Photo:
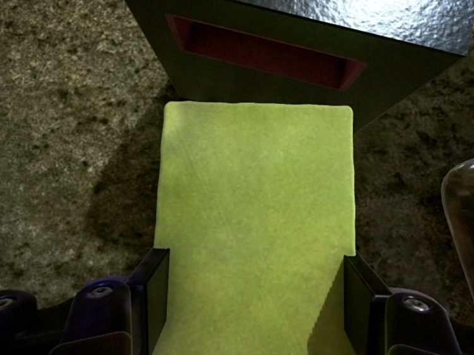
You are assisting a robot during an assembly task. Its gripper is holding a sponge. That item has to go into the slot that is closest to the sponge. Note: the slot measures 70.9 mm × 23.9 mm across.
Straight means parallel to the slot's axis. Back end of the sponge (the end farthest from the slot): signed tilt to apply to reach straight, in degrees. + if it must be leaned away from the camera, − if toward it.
2°

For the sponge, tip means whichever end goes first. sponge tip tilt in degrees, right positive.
-13

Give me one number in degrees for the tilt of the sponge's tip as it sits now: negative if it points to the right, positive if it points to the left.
+13°

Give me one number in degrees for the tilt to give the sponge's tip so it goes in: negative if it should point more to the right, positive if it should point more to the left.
-13°

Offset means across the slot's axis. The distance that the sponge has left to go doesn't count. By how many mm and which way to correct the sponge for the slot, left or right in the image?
4 mm left

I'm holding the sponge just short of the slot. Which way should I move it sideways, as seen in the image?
Left.
